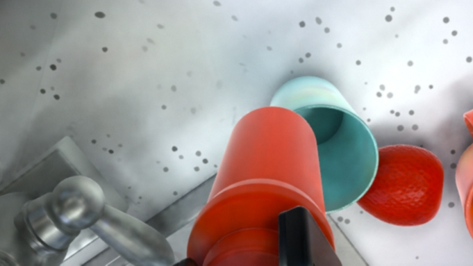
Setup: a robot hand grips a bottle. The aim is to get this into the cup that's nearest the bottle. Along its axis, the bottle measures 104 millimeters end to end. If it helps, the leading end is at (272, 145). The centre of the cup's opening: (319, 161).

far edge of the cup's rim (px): (326, 211)
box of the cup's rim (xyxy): [263, 107, 375, 212]
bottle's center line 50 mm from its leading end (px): (265, 214)
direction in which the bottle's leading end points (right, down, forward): [0.11, -0.34, 0.93]
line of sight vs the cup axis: 22°
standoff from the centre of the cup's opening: 28.8 mm
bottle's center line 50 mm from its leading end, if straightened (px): (276, 207)
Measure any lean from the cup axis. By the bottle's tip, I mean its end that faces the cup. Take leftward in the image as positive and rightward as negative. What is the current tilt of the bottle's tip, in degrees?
-4°
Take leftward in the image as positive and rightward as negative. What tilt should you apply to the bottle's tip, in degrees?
4°
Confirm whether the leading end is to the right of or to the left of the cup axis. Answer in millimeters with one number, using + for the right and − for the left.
-16.4
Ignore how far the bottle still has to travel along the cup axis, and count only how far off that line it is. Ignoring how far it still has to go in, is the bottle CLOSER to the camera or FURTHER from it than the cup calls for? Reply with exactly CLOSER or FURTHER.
CLOSER
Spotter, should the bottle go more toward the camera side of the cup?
No
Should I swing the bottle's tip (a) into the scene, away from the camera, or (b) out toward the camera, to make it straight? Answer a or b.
a
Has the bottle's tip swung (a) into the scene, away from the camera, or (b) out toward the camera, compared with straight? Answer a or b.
b
